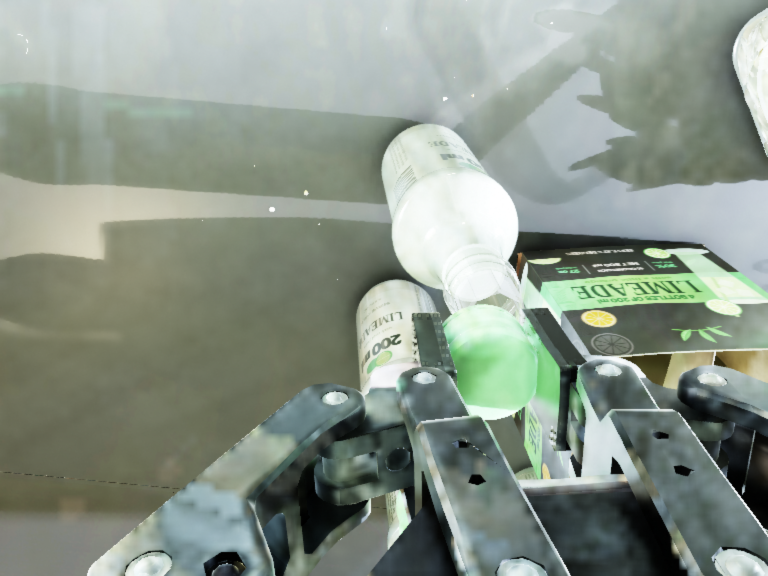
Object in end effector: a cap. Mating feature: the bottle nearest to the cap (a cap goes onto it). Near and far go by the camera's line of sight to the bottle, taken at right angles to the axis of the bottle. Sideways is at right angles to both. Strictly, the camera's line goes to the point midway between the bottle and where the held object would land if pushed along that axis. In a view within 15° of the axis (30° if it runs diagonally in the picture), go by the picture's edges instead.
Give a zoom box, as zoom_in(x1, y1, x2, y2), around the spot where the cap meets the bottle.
zoom_in(360, 250, 580, 470)
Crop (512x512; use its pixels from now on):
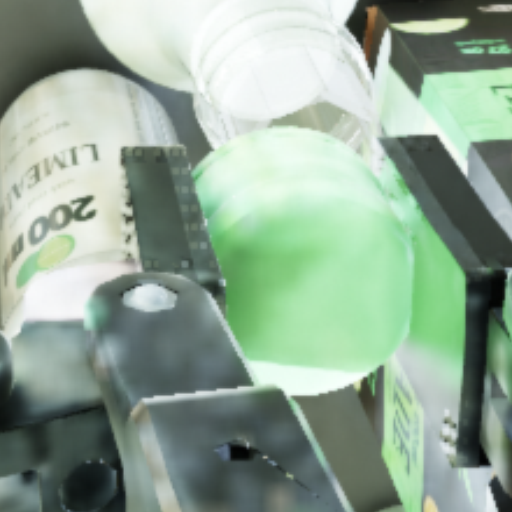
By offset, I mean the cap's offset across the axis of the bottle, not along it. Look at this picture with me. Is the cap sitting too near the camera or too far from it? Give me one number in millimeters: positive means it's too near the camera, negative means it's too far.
+5.6 mm
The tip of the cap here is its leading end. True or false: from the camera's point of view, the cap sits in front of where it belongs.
True
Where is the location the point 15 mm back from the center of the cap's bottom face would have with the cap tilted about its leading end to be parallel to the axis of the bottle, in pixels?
(306, 298)
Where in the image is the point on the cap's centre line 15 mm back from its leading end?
(302, 288)
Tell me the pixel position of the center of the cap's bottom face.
(277, 223)
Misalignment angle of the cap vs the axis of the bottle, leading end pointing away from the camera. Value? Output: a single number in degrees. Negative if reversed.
6
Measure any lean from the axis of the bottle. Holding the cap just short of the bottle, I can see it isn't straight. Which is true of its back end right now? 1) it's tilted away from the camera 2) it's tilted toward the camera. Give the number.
2
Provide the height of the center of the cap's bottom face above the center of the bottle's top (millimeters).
18.1 mm
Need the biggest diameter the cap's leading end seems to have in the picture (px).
215 px
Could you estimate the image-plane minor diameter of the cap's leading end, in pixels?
186 px
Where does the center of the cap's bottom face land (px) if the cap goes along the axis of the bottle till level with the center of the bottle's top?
(248, 146)
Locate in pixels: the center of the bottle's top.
(312, 159)
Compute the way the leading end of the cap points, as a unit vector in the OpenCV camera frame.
[-0.04, -0.38, 0.92]
